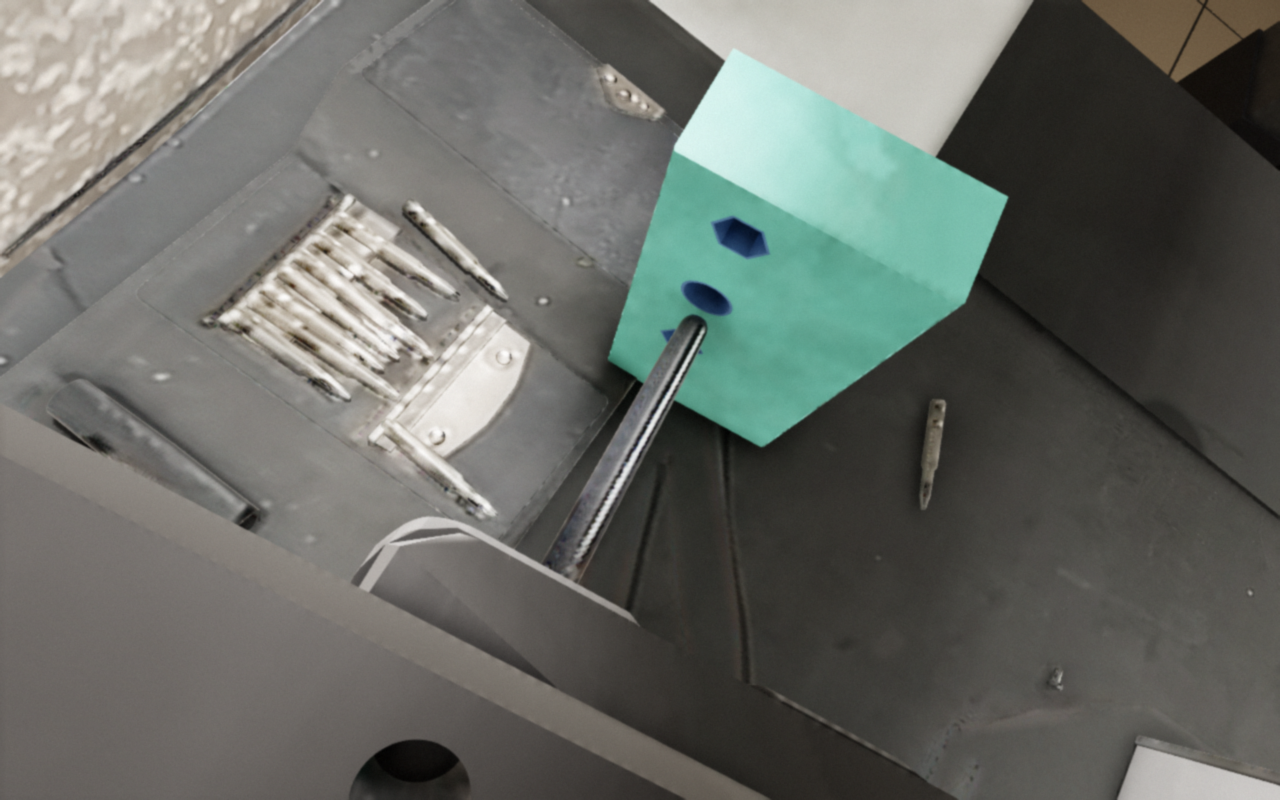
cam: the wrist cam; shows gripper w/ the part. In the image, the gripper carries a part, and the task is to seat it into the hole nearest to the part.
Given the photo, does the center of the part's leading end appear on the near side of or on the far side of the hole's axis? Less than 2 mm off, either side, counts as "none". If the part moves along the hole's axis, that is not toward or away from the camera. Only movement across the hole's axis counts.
Far side
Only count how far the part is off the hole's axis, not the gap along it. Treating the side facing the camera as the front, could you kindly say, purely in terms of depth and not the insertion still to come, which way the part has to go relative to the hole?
Toward the front
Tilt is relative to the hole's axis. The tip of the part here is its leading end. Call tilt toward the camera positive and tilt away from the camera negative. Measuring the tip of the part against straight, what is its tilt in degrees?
+4°
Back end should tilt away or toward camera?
toward
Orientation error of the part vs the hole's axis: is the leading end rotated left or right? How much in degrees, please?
0 degrees
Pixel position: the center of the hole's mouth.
[706, 298]
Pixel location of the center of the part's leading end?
[699, 317]
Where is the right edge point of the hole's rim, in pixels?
[729, 310]
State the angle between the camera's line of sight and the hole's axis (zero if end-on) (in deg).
63
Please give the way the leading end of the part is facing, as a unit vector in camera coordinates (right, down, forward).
[0.47, -0.85, 0.25]
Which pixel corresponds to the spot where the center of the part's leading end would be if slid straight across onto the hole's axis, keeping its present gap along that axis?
[701, 306]
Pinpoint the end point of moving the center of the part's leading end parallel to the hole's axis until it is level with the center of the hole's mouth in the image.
[704, 309]
